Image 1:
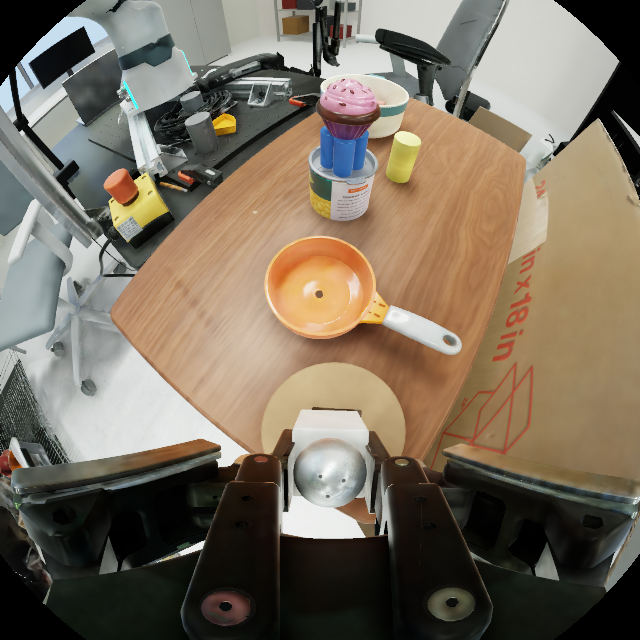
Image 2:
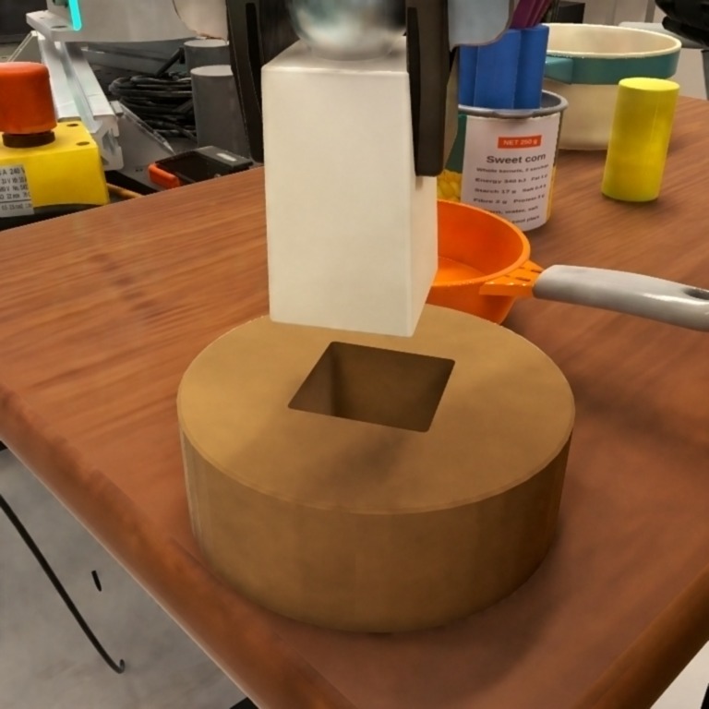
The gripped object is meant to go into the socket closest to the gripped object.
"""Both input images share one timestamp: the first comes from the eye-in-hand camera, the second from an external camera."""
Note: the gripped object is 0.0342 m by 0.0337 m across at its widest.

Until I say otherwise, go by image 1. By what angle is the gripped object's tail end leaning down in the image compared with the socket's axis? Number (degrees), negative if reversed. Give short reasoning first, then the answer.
Leading end at (328, 438)
50 mm back along its center line: (329, 460)
If it were straight, that would be at (331, 451)
The difference has a component of 9.3 px down in the image
At about 2.32 px/mm, that's 9.3 / 2.32 = 4.0 mm
Its tail end leans asin(4.0 / 50) = 5° that way, so its leading end points up in the image
Answer: +5

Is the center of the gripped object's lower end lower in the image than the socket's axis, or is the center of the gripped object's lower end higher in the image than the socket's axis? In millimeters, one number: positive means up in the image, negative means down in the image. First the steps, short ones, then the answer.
Leading end at (328, 438), socket at (334, 434)
Gap along the axis ≈ 24.6 mm
Pushed straight in, it lands at (327, 434)
Its miss has a component of 0.5 px down in the image
Scale that way ≈ 1.43 px/mm
Offset = 0.5 / 1.43 = 0.3 mm
Answer: -0.3

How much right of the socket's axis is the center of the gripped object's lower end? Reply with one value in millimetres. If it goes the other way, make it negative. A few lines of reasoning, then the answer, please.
Leading end at (328, 438), socket at (334, 434)
Gap along the axis ≈ 24.6 mm
Pushed straight in, it lands at (327, 434)
Its miss has a component of 7.1 px left
Scale that way ≈ 1.48 px/mm
Offset = 7.1 / 1.48 = 4.8 mm
Answer: -4.8
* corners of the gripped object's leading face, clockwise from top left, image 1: (300, 409), (357, 410), (355, 465), (298, 464)
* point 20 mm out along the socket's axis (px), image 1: (335, 437)
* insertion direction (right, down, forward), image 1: [0.00, 0.32, 0.95]
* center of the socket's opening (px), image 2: (375, 382)
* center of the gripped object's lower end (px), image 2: (357, 294)
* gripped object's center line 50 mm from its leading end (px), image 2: (352, 86)
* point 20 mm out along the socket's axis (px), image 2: (377, 313)
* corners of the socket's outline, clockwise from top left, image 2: (331, 340), (456, 360), (427, 433), (285, 407)
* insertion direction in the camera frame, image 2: [-0.01, 0.87, 0.50]
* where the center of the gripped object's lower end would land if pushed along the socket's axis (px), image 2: (356, 381)
